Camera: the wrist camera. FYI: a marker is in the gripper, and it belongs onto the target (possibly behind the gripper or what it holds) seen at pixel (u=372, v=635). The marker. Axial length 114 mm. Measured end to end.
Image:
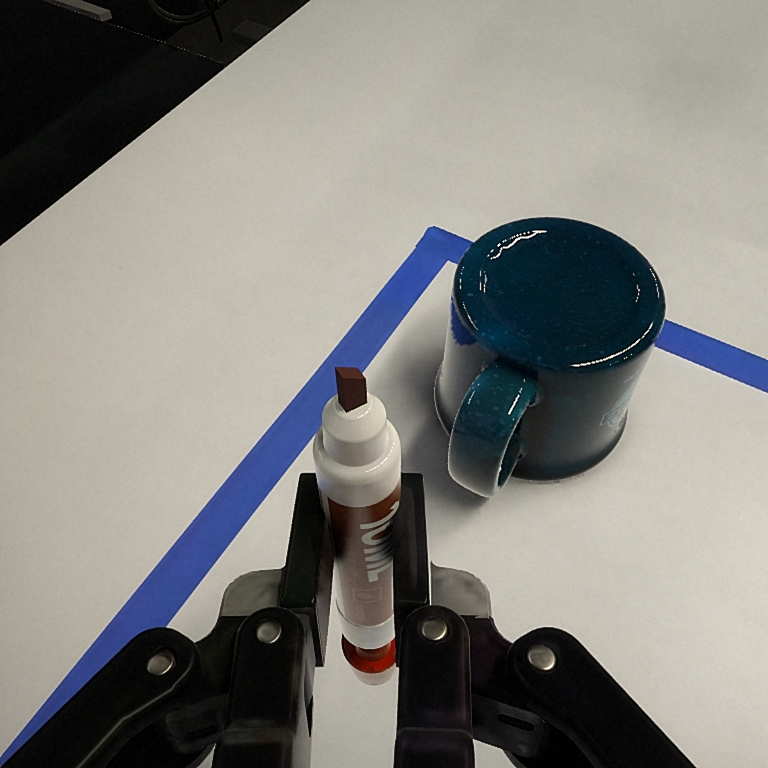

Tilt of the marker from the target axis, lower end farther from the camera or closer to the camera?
Closer
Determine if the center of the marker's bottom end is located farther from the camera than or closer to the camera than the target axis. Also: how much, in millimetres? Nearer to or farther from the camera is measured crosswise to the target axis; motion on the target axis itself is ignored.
2.9 mm farther
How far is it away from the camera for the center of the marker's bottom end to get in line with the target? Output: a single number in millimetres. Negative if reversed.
-2.9
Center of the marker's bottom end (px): [370, 618]
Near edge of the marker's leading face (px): [372, 649]
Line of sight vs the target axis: 18 deg
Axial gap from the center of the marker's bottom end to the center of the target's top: 5.9 mm
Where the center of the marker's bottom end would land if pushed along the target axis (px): [370, 625]
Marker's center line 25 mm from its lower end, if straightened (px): [367, 586]
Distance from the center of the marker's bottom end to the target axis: 2.9 mm
